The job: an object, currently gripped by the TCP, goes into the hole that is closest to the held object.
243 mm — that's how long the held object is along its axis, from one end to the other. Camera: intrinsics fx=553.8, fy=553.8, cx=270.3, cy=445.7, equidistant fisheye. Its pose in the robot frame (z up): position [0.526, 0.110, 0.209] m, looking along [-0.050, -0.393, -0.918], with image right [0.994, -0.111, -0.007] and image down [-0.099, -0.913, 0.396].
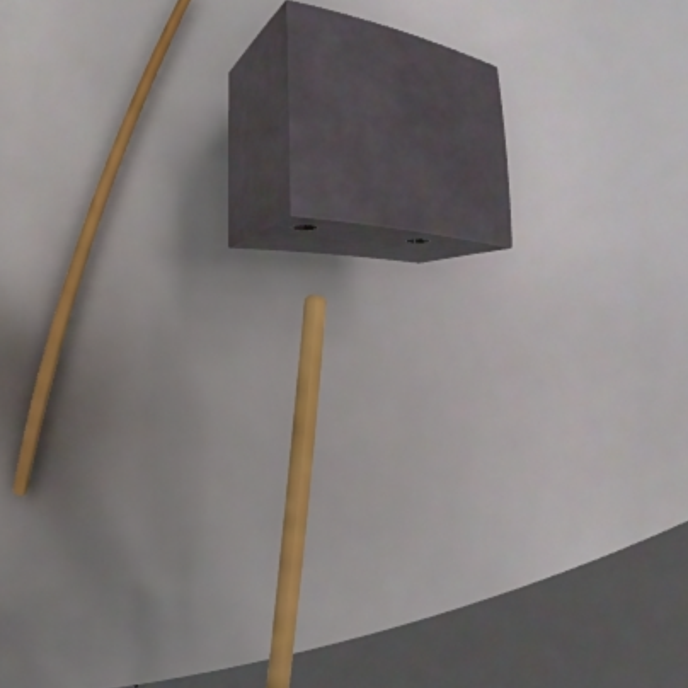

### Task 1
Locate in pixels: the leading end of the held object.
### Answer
(315, 295)

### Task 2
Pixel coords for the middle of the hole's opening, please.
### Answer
(304, 227)

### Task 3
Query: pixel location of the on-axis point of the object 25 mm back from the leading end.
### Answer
(306, 407)

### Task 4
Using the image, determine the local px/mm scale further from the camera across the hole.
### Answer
0.9

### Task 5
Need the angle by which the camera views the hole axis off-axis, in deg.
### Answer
78

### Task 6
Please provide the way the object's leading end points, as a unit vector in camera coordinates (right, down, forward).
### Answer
[0.08, -0.97, -0.24]

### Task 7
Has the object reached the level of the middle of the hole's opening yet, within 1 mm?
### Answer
No

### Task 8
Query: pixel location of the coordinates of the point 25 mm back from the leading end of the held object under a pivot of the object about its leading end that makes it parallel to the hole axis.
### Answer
(316, 408)

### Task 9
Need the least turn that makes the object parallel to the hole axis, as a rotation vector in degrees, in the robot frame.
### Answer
[-3, 1, 5]

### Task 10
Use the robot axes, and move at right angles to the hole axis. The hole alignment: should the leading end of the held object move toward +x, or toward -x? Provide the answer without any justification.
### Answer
-x

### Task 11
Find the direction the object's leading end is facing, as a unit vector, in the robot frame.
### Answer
[0.18, 0.97, -0.16]

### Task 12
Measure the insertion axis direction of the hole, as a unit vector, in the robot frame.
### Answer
[0.10, 0.97, -0.22]

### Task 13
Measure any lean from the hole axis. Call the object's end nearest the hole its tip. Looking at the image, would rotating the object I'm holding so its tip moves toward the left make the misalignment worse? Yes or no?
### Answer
No

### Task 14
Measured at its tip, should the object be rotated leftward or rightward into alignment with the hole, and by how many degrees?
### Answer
Leftward, 5°

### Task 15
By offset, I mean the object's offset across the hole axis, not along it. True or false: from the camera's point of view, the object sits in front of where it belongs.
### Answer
True

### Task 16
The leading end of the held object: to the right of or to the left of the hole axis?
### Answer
Right

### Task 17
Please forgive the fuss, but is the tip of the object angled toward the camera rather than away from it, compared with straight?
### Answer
Yes

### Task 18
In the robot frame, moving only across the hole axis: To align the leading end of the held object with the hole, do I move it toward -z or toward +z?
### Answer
-z
